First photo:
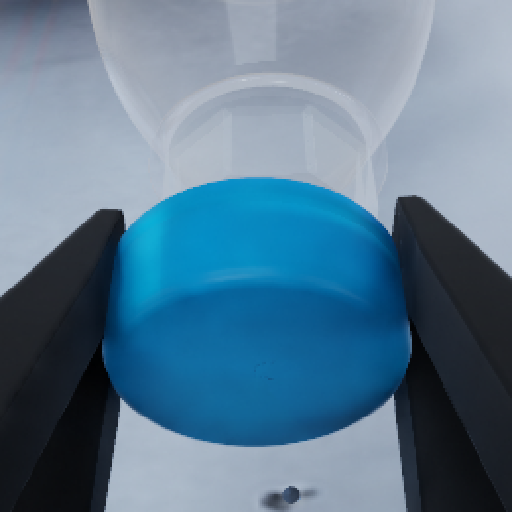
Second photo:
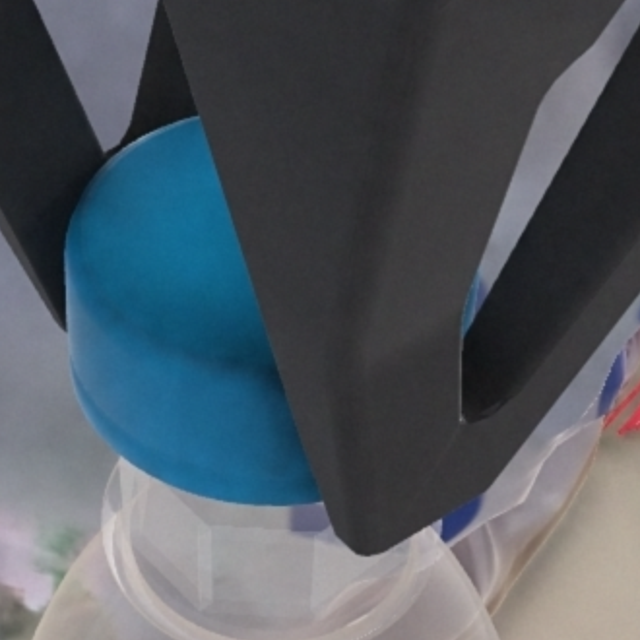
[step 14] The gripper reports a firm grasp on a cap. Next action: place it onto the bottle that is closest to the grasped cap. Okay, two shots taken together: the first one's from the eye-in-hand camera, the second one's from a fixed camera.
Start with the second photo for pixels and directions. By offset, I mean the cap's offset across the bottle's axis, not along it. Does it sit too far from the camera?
Yes.
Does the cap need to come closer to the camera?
Yes.
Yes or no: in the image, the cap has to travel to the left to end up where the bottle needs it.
No
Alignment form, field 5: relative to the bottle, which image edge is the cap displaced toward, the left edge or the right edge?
Left edge
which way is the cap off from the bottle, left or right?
left
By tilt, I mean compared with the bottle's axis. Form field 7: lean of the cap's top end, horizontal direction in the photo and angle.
Right, 2°
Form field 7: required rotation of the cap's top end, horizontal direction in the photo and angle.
Left, 2°
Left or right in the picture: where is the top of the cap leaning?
Right
